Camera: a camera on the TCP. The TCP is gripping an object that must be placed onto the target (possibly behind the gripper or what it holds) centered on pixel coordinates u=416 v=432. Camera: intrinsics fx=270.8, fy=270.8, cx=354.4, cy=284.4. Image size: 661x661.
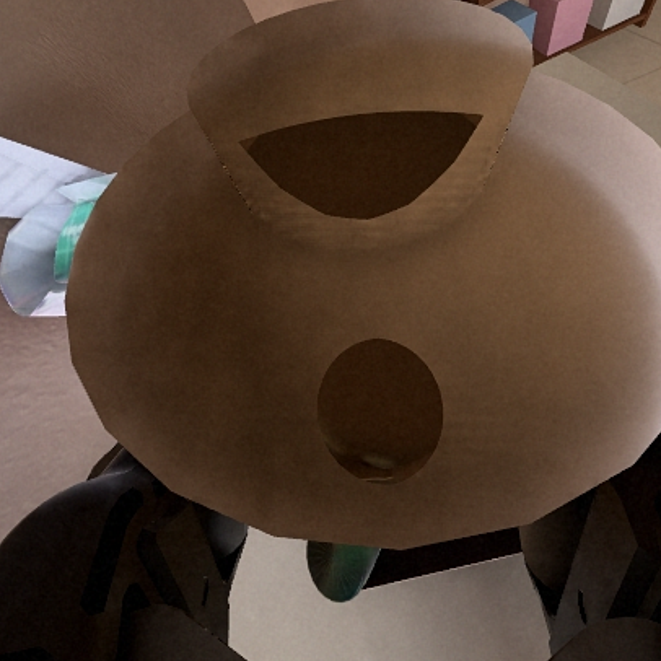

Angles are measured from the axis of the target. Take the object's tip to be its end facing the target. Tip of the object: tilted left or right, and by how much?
Left by 14°

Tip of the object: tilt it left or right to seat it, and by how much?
Right by 14°

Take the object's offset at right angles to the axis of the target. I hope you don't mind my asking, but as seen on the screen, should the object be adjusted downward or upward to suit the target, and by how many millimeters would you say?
Downward, 19 mm

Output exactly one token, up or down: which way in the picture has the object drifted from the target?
up

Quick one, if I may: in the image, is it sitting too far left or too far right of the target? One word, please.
left

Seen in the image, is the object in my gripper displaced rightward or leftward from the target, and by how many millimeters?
Leftward, 4 mm
